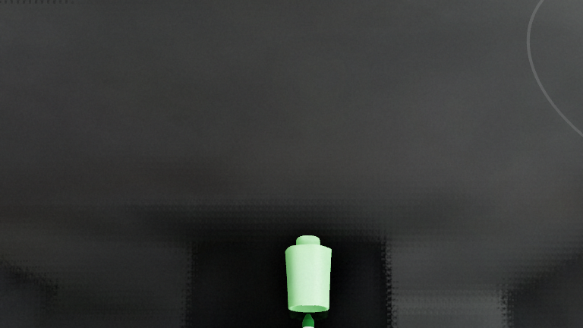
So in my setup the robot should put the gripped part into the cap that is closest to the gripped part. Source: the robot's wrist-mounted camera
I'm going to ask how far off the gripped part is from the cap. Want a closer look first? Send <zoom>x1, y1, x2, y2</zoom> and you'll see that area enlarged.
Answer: <zoom>270, 228, 370, 328</zoom>
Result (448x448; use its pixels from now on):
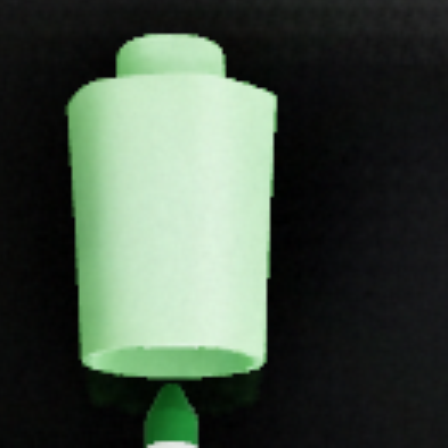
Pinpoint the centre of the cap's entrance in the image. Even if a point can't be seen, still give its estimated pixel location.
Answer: [172, 362]
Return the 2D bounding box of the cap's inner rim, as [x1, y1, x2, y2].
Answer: [91, 346, 255, 376]
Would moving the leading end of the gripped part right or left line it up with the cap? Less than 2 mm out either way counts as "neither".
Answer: neither
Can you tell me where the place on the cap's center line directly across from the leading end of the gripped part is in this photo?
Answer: [173, 388]
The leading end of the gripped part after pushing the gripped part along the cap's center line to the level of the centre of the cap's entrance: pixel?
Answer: [170, 361]
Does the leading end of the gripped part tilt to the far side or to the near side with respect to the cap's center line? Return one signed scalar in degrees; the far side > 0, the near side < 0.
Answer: 18
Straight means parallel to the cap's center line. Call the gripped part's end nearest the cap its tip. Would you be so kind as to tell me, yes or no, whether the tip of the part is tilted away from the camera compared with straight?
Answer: Yes
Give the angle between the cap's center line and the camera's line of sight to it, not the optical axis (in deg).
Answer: 80 deg
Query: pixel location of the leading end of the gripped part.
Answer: [171, 387]
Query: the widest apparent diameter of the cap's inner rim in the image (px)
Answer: 164 px
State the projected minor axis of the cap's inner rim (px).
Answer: 30 px
